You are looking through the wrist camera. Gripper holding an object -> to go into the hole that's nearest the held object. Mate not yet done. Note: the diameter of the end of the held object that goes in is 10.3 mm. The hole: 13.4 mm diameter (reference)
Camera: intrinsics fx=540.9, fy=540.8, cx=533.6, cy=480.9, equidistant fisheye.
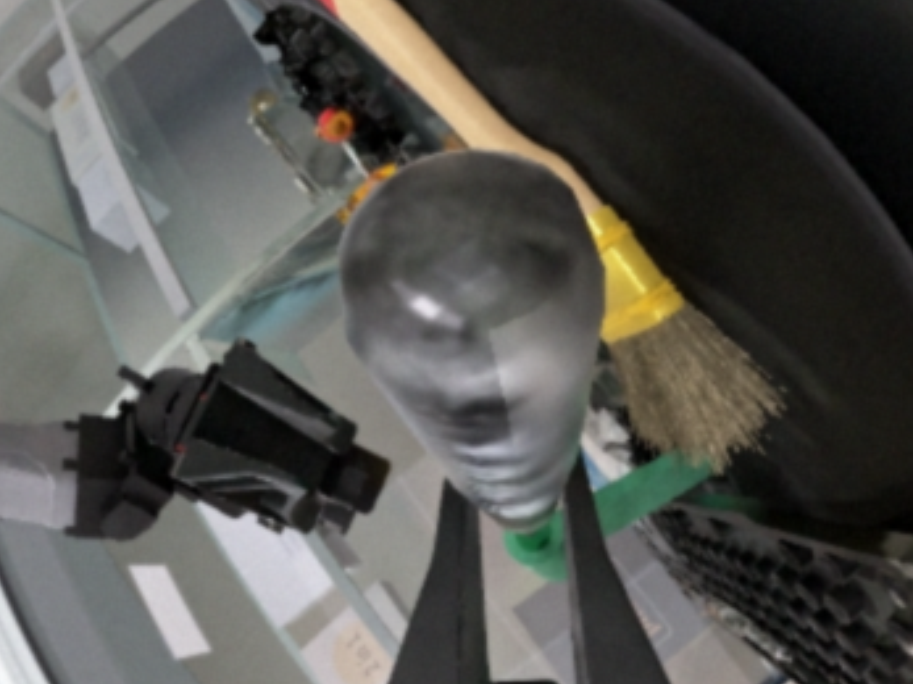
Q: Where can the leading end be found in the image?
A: [529, 530]
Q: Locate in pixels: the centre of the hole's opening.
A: [533, 533]
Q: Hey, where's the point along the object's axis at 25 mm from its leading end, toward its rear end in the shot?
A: [526, 517]
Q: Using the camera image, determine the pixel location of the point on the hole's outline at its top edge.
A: [533, 515]
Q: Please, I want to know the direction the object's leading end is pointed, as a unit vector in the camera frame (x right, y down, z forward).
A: [0.03, 0.25, 0.97]
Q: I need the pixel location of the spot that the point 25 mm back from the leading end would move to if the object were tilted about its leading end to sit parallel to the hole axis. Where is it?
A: [506, 509]
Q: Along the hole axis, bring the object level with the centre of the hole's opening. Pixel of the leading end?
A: [533, 534]
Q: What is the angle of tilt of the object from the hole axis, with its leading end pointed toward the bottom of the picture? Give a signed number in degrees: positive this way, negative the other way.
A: -6
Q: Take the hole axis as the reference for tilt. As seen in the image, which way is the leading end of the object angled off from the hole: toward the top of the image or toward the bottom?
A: top
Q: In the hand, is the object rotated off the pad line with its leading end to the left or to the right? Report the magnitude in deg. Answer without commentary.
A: 1° right
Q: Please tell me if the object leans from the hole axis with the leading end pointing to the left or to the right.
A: left
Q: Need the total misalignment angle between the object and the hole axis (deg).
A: 15
